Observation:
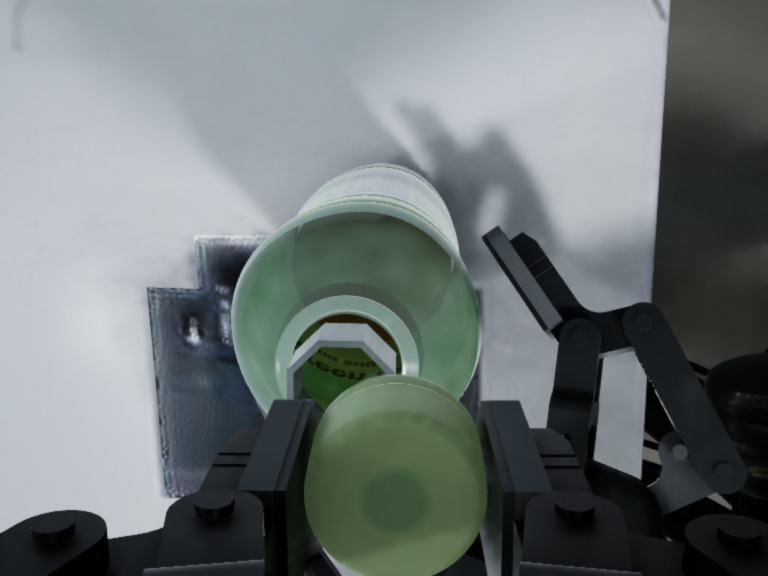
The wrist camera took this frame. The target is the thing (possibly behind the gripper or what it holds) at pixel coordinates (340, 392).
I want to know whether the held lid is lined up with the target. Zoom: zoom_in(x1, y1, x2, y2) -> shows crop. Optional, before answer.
zoom_in(230, 216, 590, 576)
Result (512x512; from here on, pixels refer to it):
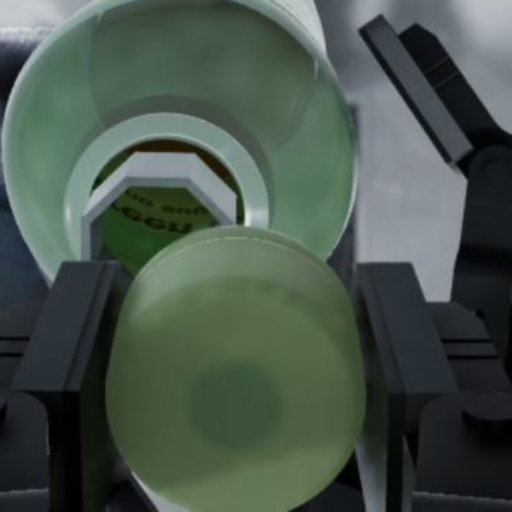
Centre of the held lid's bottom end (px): (237, 340)
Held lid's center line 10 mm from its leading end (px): (236, 375)
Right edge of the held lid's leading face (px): (356, 357)
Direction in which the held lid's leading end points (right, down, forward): [0.03, -0.22, 0.98]
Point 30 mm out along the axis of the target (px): (137, 329)
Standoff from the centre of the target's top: 31.2 mm
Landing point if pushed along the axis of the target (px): (241, 257)
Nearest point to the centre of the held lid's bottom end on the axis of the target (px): (136, 333)
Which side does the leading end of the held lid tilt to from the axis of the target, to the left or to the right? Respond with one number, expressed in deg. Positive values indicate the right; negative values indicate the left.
0
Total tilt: 1°
